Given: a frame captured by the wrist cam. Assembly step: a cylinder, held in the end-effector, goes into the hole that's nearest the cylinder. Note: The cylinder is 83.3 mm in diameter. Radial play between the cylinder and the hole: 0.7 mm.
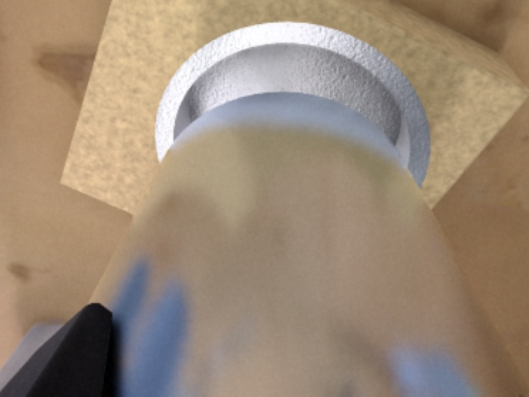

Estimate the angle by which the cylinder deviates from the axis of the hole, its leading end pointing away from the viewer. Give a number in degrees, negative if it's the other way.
8
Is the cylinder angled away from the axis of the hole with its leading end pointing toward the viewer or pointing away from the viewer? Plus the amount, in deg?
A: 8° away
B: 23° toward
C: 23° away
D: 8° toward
A
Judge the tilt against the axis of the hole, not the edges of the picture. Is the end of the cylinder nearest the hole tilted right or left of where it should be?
left
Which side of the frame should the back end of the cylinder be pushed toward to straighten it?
Left
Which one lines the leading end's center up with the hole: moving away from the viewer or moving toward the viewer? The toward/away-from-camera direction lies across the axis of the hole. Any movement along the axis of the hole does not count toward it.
Toward
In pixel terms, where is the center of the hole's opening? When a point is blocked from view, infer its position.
[287, 154]
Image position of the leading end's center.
[281, 215]
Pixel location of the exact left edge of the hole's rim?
[173, 139]
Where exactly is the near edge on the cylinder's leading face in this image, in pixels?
[296, 91]
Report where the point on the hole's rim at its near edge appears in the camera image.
[302, 43]
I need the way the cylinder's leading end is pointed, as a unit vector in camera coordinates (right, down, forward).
[0.05, -0.37, 0.93]
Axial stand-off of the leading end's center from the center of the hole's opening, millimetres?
26 mm
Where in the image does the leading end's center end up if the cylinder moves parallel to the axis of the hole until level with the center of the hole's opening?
[287, 168]
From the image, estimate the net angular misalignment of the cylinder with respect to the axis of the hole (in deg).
9
